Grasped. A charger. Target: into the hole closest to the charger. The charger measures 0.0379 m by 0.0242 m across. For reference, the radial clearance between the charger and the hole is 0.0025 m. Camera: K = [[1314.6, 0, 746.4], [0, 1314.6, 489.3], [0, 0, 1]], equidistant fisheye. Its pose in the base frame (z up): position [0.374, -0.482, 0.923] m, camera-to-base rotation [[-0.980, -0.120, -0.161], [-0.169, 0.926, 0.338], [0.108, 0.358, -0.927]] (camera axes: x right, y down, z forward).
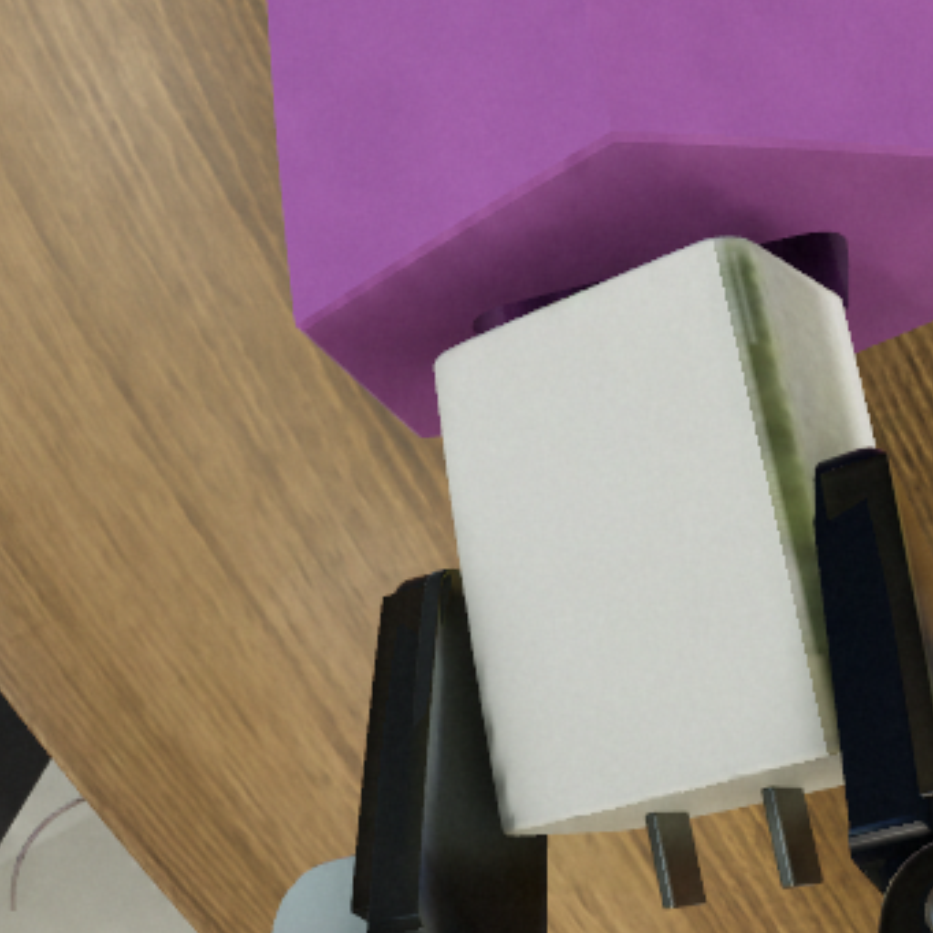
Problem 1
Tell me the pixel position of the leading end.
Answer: (635, 328)
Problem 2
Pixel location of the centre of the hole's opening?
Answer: (671, 314)
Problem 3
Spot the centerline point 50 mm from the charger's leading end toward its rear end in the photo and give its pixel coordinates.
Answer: (723, 820)
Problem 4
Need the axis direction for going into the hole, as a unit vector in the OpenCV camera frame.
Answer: [-0.22, -0.95, 0.23]
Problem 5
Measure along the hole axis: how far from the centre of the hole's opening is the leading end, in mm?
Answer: 8 mm
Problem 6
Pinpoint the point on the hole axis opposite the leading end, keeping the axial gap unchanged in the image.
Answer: (685, 375)
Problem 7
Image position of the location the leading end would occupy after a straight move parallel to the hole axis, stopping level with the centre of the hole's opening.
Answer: (621, 261)
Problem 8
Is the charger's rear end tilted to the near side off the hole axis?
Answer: Yes
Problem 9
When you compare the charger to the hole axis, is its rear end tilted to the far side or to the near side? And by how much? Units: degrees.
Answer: Near side, 6°
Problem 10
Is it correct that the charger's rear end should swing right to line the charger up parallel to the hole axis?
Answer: Yes
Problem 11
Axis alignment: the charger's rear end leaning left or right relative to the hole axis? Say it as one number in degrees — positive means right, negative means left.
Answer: -2
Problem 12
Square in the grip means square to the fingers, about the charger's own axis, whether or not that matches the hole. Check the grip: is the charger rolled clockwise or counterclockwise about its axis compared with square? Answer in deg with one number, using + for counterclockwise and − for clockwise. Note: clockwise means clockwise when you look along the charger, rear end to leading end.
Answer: 12
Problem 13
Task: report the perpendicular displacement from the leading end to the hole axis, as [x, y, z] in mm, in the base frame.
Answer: [-7.4, 8.3, -14.6]
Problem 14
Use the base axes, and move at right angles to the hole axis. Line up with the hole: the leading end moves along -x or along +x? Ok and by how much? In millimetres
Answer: -x, 7 mm
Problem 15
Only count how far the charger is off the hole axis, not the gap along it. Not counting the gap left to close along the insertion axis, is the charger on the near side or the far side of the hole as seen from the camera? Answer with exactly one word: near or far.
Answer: near
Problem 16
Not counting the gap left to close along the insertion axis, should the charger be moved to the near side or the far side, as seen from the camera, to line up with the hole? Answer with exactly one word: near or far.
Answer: far
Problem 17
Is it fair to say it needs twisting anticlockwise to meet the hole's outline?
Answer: No
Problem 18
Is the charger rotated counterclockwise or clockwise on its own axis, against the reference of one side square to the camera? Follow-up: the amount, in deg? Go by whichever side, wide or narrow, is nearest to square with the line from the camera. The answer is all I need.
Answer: Counterclockwise, 29°
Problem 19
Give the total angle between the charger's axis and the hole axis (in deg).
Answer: 6°
